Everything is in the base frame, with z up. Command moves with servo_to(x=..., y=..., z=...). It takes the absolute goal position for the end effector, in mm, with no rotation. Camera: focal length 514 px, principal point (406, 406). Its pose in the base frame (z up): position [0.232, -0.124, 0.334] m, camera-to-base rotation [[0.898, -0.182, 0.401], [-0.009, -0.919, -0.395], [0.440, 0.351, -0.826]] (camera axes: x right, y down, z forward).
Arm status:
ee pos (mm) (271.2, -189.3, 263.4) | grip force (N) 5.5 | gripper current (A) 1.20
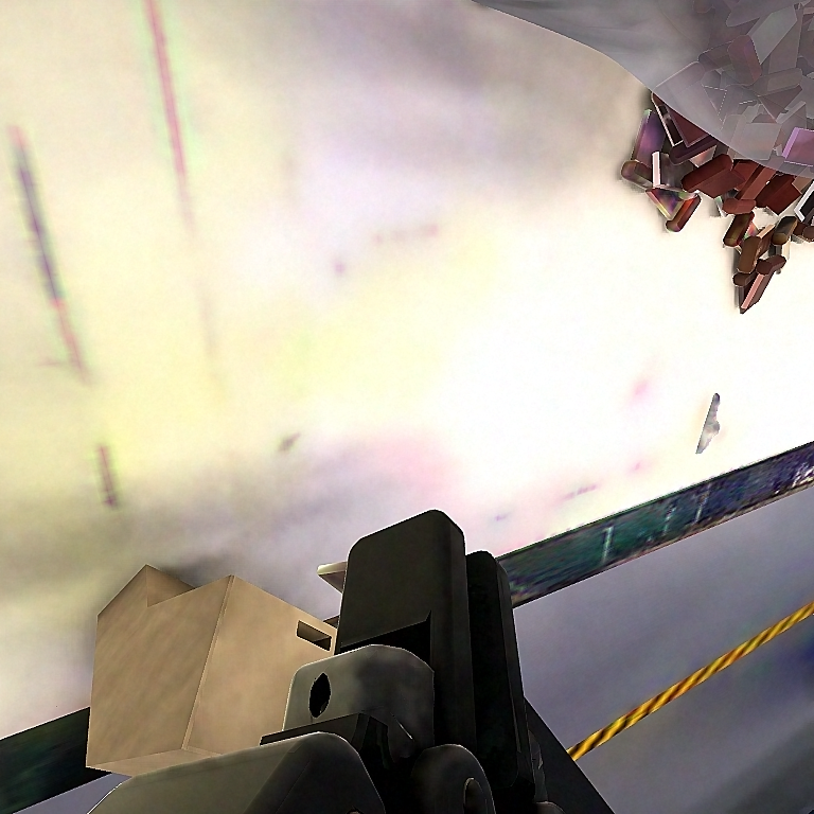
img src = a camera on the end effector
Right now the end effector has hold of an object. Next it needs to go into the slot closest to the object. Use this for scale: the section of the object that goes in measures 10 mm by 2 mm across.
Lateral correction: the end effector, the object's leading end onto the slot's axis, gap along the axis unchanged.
servo_to(x=277.9, y=-200.6, z=266.4)
